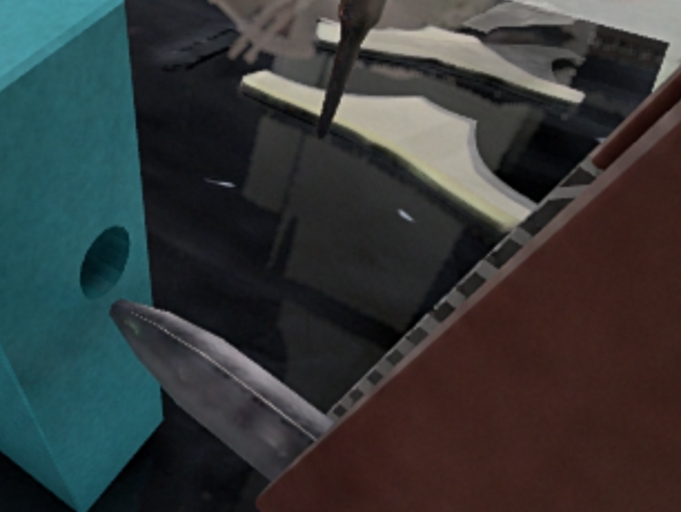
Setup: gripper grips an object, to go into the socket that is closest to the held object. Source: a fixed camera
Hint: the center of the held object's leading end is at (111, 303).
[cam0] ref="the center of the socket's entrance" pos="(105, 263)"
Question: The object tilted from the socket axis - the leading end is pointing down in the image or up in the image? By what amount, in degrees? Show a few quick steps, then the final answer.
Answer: Leading end at (111, 303)
20 mm back along its center line: (220, 391)
If it were straight, that would be at (229, 375)
The difference has a component of 18.6 px down in the image
At about 7.71 px/mm, that's 18.6 / 7.71 = 2.4 mm
Its back end leans asin(2.4 / 20) = 7° that way, so its leading end points up in the image
Answer: Up, 7°
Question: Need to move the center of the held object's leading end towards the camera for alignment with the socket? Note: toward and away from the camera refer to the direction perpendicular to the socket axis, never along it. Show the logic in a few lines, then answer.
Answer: Leading end at (111, 303), socket at (105, 263)
Gap along the axis ≈ 1.7 mm
Pushed straight in, it lands at (102, 298)
Its miss has a component of 14.4 px away from the camera
Scale that way ≈ 3.52 px/mm
Offset = 14.4 / 3.52 = 4.1 mm
Answer: Yes
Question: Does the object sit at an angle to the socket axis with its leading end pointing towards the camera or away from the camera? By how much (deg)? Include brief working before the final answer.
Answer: If it were straight, the object would be seen about 63° from end-on
It's seen about 66° from end-on
Its back end leans 66 - 63 = 3° away from the camera, so its leading end points towards the camera
Answer: Towards, 3°
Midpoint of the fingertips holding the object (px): (367, 501)
